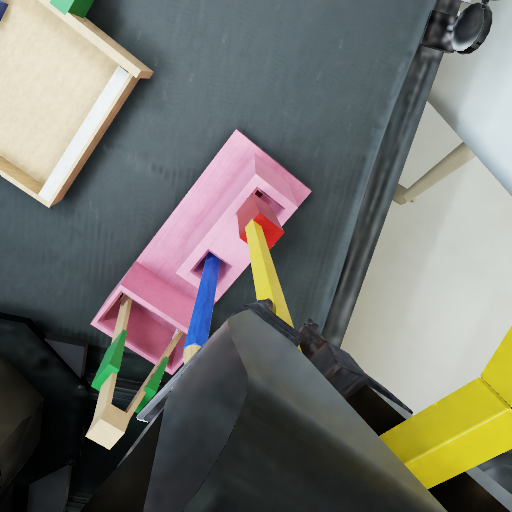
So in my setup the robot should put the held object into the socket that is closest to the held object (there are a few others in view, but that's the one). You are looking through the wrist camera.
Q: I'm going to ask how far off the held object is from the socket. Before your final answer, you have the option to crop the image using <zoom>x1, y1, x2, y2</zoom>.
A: <zoom>200, 150, 300, 250</zoom>
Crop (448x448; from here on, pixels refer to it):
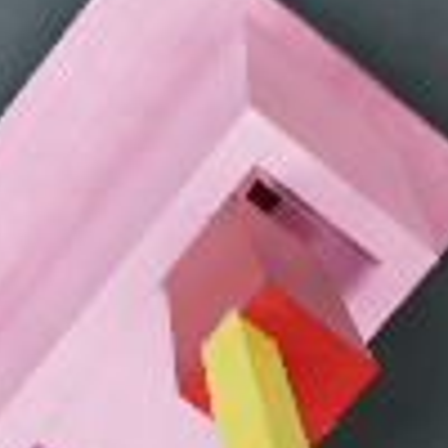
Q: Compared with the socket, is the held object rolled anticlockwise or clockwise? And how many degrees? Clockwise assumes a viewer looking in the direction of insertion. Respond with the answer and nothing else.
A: 0°
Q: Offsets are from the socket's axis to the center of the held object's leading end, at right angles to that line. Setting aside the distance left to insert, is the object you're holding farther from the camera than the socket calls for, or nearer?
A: Nearer
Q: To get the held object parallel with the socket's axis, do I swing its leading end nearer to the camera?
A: Yes
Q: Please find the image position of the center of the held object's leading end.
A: (243, 268)
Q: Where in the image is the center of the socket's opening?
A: (267, 276)
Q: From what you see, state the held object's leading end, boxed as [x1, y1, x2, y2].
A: [163, 188, 323, 346]
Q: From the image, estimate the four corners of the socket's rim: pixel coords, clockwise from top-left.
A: (256, 166), (379, 264), (279, 381), (157, 288)
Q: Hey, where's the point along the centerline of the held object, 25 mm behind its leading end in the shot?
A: (255, 308)
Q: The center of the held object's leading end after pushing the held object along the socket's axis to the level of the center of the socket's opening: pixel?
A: (242, 243)
